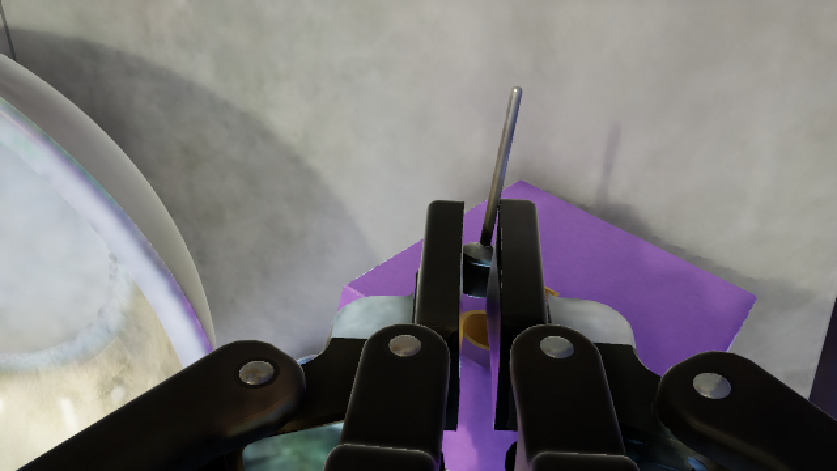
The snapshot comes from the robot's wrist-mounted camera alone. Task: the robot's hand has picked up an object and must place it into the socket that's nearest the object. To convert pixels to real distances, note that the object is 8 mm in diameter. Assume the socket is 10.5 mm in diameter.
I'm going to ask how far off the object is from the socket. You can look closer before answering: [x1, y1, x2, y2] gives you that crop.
[270, 130, 580, 440]
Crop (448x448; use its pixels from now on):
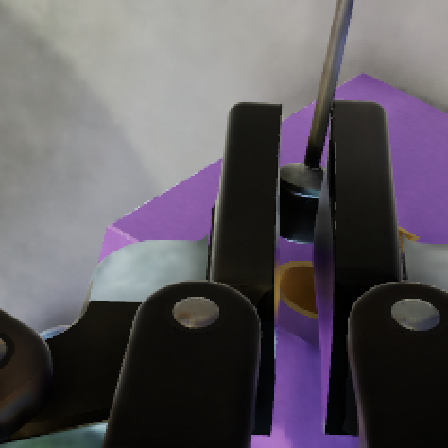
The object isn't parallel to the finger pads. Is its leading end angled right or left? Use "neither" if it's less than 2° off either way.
left
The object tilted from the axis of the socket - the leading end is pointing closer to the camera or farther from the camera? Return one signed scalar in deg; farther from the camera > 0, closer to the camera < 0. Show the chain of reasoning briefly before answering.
If it were straight, the object would be seen about 58° from end-on
It's seen about 66° from end-on
Its tail end leans 66 - 58 = 8° farther from the camera, so its leading end points closer to the camera
Answer: -8
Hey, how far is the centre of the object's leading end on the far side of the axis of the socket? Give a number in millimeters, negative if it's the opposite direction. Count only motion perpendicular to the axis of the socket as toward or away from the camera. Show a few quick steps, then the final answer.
Leading end at (297, 232), socket at (316, 290)
Gap along the axis ≈ 10.4 mm
Pushed straight in, it lands at (276, 296)
Its miss has a component of 18.9 px closer to the camera
Scale that way ≈ 4.34 px/mm
Offset = 18.9 / 4.34 = 4.4 mm
Answer: -4.4
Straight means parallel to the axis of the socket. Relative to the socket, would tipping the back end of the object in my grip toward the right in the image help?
Yes
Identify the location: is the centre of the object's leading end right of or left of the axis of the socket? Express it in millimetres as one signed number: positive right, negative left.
-4.8
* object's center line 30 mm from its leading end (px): (344, 5)
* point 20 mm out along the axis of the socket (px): (360, 166)
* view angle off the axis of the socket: 55°
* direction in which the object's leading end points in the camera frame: [-0.16, 0.92, 0.36]
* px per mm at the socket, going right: 7.5
